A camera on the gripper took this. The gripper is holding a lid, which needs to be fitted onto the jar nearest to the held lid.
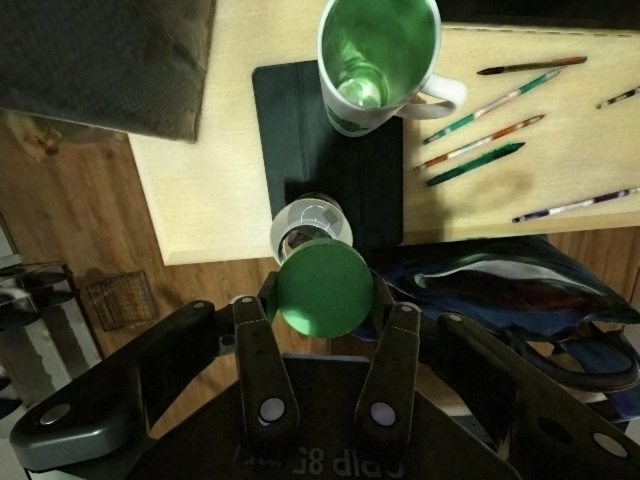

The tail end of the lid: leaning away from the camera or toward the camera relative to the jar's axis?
Toward

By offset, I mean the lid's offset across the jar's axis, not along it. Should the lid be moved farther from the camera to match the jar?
No

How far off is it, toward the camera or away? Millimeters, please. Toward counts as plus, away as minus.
-6.1 mm

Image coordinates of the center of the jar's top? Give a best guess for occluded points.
(307, 253)

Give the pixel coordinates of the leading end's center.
(324, 282)

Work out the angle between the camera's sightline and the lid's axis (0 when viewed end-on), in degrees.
20°

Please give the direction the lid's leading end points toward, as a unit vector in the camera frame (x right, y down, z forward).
[0.01, -0.16, 0.99]

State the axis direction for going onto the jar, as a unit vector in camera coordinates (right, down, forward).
[0.03, -0.25, 0.97]

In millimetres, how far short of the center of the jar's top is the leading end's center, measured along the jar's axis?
Unclear from this far: roughly 24 to 44 mm. A closer look would settle it.

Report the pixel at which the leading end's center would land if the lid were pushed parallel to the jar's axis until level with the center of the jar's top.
(324, 262)

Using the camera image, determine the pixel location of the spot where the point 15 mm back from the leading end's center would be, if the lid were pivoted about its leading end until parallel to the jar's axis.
(324, 293)
